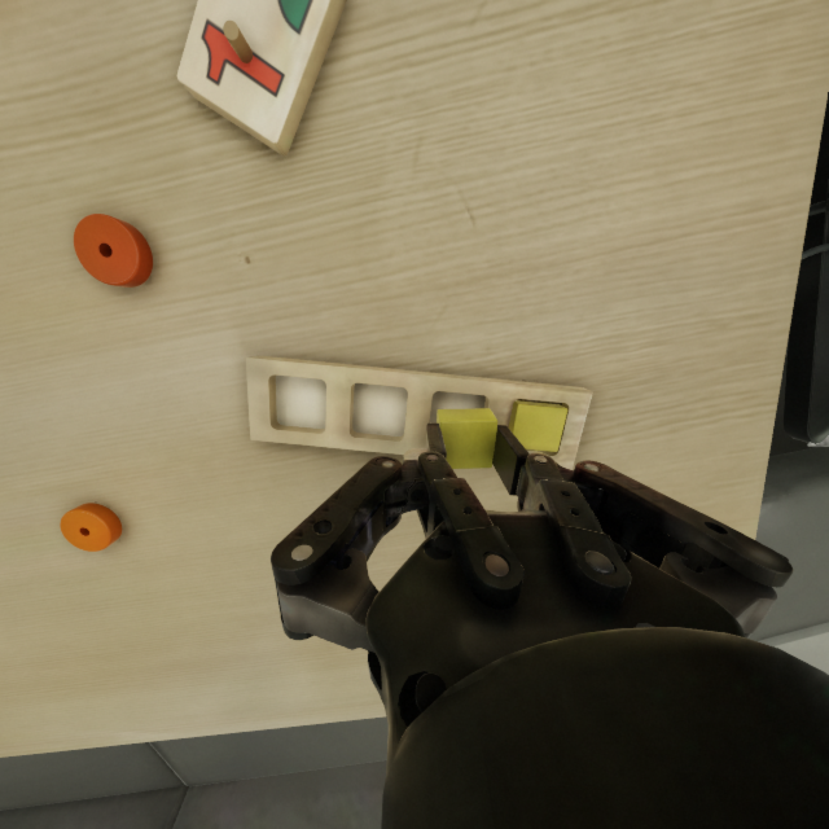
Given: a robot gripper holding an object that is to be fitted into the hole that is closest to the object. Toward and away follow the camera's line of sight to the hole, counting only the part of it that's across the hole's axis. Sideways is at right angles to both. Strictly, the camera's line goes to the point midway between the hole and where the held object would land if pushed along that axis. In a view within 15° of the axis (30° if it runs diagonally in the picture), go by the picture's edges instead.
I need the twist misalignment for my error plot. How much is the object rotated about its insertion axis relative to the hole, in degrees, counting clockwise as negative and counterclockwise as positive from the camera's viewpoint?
6°

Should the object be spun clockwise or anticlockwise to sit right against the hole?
clockwise

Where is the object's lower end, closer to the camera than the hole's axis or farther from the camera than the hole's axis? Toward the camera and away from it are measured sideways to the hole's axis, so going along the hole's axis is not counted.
farther

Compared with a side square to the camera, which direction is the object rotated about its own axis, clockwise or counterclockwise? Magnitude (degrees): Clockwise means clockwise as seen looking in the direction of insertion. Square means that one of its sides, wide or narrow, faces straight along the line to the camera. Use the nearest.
clockwise, 21 deg

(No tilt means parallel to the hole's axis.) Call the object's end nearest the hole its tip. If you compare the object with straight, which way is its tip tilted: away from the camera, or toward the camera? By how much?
Toward the camera, 9 degrees

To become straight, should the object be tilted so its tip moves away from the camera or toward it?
It should be tilted so its tip moves away from the camera.

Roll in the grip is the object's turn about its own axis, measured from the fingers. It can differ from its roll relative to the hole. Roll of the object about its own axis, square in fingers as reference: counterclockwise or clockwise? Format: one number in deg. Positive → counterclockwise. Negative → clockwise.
2

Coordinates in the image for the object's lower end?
[462, 431]

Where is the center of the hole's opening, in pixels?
[457, 420]

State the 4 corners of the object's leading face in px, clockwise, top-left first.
[437, 408], [490, 407], [485, 453], [435, 454]

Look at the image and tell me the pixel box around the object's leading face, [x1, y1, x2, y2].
[435, 407, 490, 454]

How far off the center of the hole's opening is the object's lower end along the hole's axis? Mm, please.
Unclear from this far: probably 0 to 18 mm. A closer look would help.

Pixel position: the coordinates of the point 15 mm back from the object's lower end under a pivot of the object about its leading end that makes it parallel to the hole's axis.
[465, 440]
